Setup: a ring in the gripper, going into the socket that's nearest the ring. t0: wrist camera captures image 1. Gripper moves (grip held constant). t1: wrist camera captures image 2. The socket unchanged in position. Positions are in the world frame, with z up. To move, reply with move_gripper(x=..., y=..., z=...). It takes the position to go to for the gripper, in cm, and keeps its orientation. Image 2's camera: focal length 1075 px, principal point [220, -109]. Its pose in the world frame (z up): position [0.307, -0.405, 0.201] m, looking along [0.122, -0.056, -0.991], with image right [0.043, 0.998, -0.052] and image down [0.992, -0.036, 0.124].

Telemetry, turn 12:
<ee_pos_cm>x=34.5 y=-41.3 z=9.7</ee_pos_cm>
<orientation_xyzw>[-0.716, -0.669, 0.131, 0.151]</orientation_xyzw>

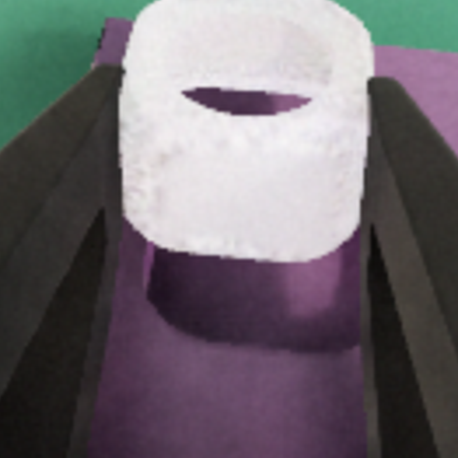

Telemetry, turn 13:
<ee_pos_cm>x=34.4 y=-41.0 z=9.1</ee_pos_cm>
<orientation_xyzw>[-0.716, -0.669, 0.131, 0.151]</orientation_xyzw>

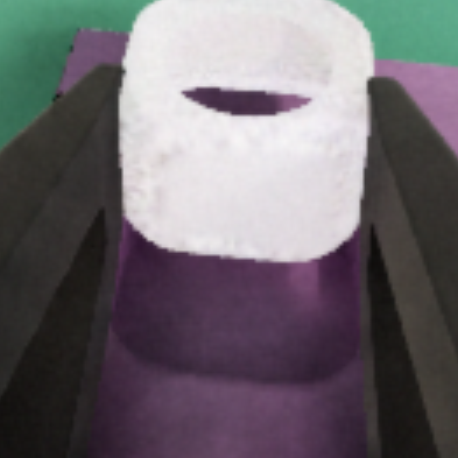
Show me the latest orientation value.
[-0.716, -0.669, 0.131, 0.151]
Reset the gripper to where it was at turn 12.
move_gripper(x=34.5, y=-41.3, z=9.7)
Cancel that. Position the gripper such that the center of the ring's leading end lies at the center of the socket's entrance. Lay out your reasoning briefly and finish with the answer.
Now at x=34.4 y=-41.0 z=9.1
Move by x=1.3 y=-0.1 z=-0.1
x: 34.4 + 1.3 = 35.7
y: -41.0 - 0.1 = -41.1
z: 9.1 - 0.1 = 9.0
So: move_gripper(x=35.7, y=-41.1, z=9.0)
